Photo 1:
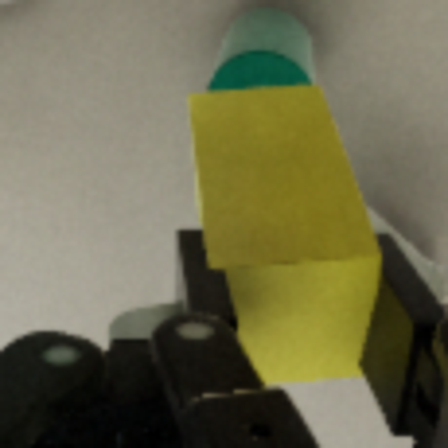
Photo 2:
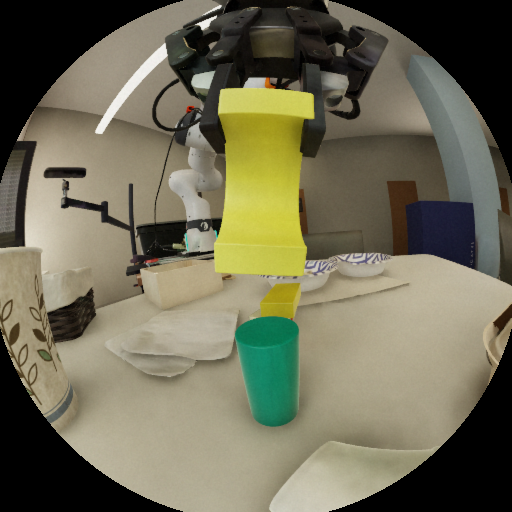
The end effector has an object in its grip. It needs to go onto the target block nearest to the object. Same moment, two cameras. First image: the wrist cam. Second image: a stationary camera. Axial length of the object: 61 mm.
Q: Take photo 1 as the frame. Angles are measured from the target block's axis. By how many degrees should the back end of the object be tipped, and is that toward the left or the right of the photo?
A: 10°, toward the left.
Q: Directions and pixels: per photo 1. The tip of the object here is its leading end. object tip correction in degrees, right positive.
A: 10
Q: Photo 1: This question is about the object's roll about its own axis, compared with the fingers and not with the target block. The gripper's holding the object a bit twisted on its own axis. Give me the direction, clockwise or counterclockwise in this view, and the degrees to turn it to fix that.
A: Clockwise, 7°
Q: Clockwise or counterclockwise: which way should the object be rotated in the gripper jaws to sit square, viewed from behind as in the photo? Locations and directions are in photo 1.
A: Clockwise
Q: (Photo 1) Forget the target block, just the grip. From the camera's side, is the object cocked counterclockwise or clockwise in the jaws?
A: counterclockwise
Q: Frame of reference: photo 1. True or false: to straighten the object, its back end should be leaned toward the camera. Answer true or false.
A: true
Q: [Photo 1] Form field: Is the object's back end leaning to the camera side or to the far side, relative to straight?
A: The back end leans 11° to the far side.
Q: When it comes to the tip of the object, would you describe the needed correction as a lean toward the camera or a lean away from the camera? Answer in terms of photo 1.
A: Away
